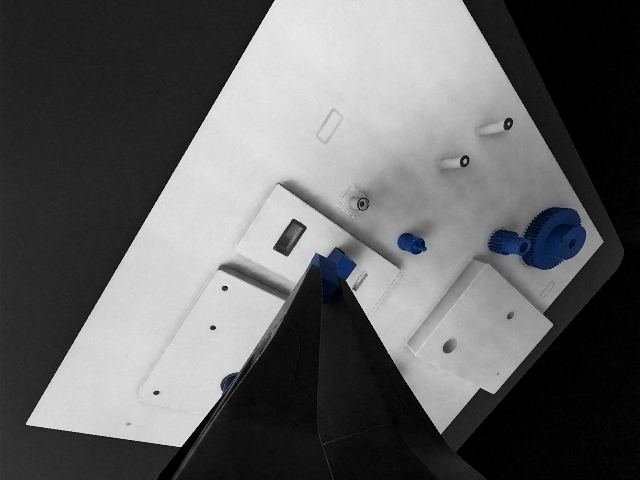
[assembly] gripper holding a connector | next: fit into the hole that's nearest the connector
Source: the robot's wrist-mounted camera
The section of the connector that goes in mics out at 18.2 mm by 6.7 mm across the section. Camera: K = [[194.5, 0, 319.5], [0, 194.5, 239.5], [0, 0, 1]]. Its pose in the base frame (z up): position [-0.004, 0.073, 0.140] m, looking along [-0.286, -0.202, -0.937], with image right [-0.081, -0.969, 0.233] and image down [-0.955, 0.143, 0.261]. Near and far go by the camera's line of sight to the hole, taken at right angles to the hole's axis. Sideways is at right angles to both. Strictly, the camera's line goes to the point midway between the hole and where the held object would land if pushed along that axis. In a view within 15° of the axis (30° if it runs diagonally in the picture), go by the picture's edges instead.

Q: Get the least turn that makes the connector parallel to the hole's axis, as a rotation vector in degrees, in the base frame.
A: [1, -4, 0]
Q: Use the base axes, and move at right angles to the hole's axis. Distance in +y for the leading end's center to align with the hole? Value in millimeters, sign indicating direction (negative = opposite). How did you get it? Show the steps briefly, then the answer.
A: Move right ≈ -4.8 mm, along [0.27, -0.96, 0.00]
Move away from the camera ≈ -12.8 mm, along [-0.96, -0.27, 0.00]
y: -4.8 × -0.96 + -12.8 × -0.27 = 8.1 mm
Answer: 8.1
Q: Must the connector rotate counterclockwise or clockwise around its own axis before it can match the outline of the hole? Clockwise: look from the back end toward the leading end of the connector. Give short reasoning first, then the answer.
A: Across its leading end, its midline runs from (305, 284) to (321, 254)
Matched to the hole, that would run from (303, 283) to (322, 255)
So it's rolled about 5° counterclockwise
Answer: clockwise
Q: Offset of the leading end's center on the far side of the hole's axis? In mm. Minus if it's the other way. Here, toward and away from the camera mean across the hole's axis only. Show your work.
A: Leading end at (313, 269), hole at (290, 237)
Gap along the axis ≈ 30.5 mm
Pushed straight in, it lands at (304, 251)
Its miss has a component of 18.2 px away from the camera
Scale that way ≈ 1.42 px/mm
Offset = 18.2 / 1.42 = 12.8 mm
Answer: 12.8
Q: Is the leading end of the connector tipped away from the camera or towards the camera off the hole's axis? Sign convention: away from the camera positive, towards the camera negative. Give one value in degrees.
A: 4
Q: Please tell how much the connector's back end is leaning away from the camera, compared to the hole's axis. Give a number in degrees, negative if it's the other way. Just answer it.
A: -4
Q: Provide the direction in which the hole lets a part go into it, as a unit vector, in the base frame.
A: [0.00, 0.00, -1.00]
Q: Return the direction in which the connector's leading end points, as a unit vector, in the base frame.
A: [-0.08, -0.02, -1.00]
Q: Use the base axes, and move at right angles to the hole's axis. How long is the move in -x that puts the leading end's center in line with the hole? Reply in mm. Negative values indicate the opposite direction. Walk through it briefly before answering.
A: Move right ≈ -4.8 mm, along [0.27, -0.96, 0.00]
Move away from the camera ≈ -12.8 mm, along [-0.96, -0.27, 0.00]
x: -4.8 × 0.27 + -12.8 × -0.96 = 11.0 mm
Answer: -11.0
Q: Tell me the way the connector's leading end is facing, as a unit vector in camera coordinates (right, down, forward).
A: [-0.21, -0.19, 0.96]
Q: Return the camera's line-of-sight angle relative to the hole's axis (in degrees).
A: 15°
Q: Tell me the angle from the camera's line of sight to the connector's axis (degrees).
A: 22°
